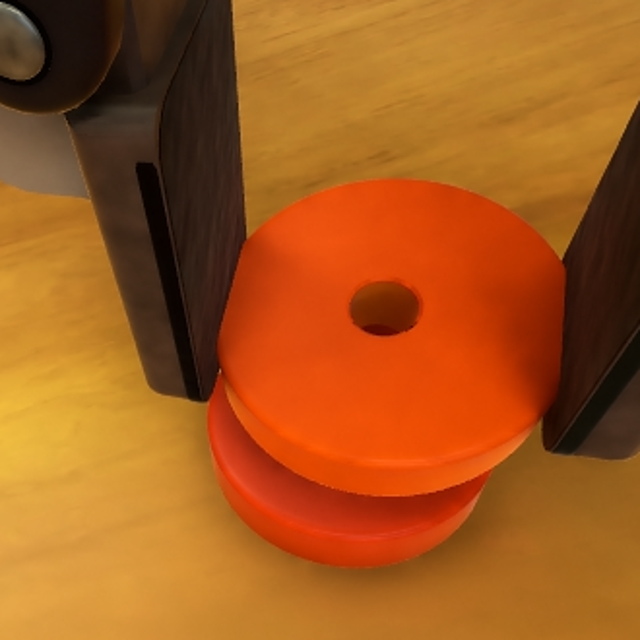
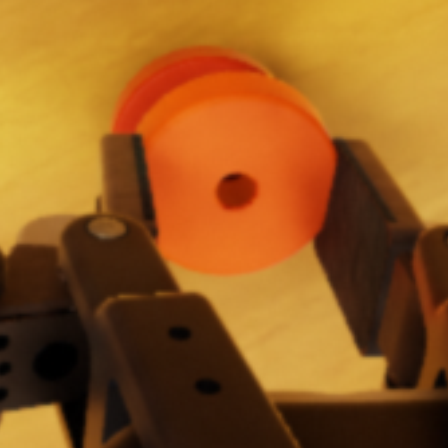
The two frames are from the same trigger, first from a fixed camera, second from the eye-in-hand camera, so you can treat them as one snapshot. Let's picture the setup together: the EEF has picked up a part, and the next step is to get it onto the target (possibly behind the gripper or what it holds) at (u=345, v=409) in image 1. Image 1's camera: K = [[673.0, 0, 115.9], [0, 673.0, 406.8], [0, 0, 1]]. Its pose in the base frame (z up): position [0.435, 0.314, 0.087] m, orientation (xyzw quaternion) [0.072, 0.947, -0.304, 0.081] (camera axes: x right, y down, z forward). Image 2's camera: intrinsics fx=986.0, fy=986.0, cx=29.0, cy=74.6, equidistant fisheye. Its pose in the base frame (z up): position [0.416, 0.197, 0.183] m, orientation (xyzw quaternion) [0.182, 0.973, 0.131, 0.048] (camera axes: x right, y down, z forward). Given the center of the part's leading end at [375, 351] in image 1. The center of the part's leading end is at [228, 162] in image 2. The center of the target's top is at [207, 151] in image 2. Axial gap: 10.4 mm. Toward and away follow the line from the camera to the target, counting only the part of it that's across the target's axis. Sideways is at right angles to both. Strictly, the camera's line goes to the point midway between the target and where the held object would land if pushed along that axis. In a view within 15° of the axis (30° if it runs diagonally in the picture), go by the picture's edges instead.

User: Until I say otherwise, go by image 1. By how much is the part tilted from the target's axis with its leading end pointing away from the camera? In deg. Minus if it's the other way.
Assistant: 9
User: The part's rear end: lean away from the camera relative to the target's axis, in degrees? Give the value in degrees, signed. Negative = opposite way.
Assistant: -9
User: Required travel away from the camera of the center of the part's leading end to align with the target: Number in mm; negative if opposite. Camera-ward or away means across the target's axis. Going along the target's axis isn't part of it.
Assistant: -1.8
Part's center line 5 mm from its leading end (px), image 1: [379, 329]
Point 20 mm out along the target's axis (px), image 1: [359, 305]
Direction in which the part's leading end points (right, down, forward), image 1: [0.24, 0.43, 0.87]
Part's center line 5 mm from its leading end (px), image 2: [232, 177]
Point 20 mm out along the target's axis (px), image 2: [222, 192]
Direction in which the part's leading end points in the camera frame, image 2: [0.05, -0.42, 0.91]
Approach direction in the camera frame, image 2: [0.05, -0.27, 0.96]
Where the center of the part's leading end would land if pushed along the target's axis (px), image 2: [220, 142]
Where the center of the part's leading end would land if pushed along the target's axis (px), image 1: [366, 401]
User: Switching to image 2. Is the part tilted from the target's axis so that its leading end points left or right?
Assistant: Right
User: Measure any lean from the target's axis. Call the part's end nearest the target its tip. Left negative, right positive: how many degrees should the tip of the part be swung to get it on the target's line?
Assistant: -4°
